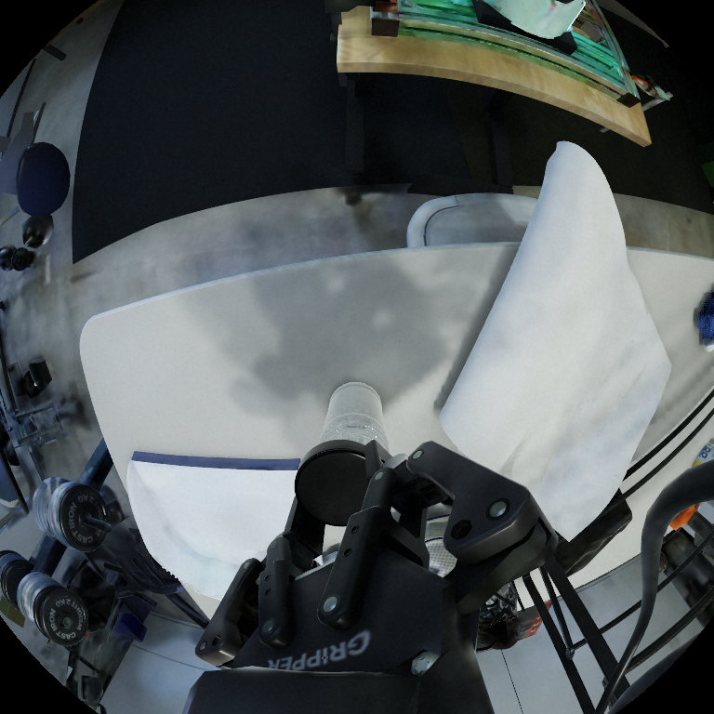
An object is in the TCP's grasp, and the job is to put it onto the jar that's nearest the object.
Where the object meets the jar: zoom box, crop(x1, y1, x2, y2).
crop(260, 370, 410, 520)
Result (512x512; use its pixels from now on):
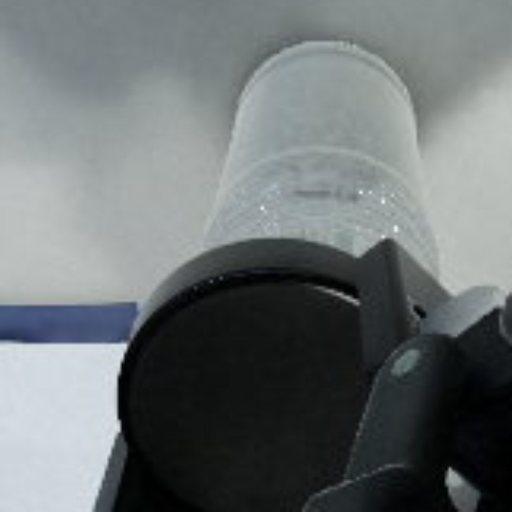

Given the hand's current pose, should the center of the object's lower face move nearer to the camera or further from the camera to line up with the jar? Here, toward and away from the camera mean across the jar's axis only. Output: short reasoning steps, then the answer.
Leading end at x=278, y=374, jar at x=317, y=319
Gap along the axis ≈ 21.4 mm
Pushed straight on, it lands at x=284, y=308
Its miss has a component of 9.5 px nearer to the camera
Scale that way ≈ 4.58 px/mm
Offset = 9.5 / 4.58 = 2.1 mm
Answer: Further

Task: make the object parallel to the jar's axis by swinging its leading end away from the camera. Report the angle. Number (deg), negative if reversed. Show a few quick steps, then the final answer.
Leading end at x=278, y=374
10 mm back along its center line: x=276, y=405
If it were straight, that would be at x=274, y=410
The difference has a component of 4.9 px nearer to the camera
At about 4.99 px/mm, that's 4.9 / 4.99 = 1.0 mm
Its tail end leans asin(1.0 / 10) = 6° that way, so its leading end points further from the camera
Answer: -6
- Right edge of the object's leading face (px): x=430, y=381
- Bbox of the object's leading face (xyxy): [127, 236, 430, 494]
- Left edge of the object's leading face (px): x=127, y=362
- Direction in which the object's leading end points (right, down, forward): [-0.02, -0.11, 0.99]
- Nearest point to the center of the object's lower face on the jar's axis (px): x=314, y=387
